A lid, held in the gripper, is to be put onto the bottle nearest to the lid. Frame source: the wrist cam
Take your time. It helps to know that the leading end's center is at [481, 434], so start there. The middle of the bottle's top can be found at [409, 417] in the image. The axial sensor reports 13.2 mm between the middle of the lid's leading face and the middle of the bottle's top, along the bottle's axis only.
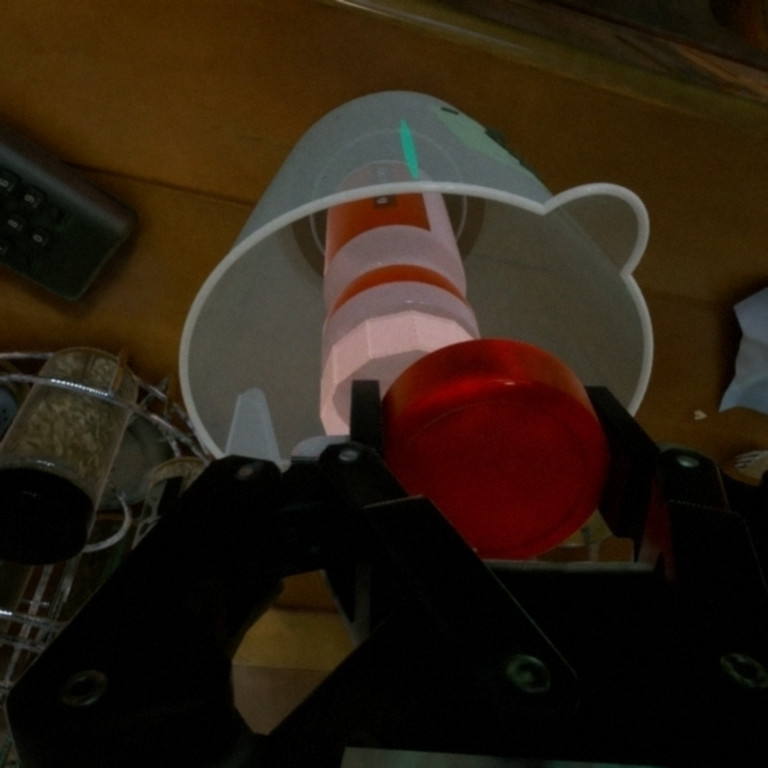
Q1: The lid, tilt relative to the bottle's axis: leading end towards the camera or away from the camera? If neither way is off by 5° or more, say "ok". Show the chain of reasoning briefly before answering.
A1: If it were straight, the lid would be seen about 46° from end-on
It's seen about 35° from end-on
Its rear end leans 46 - 35 = 11° towards the camera, so its leading end points away from the camera
So: Away
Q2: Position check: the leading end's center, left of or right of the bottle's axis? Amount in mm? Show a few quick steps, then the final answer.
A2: Leading end at [481, 434], bottle at [409, 417]
Gap along the axis ≈ 13.2 mm
Pushed straight on, it lands at [473, 400]
Its miss has a component of 65.6 px right
Scale that way ≈ 3.7 px/mm
Offset = 65.6 / 3.7 = 17.7 mm
So: Right, 17.7 mm
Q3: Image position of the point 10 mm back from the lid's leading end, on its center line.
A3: [486, 457]
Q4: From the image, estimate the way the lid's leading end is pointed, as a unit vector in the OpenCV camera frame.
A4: [0.01, -0.50, 0.86]
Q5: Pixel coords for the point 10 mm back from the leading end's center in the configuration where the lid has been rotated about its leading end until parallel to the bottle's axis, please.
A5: [489, 463]
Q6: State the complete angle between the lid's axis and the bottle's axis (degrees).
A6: 10°
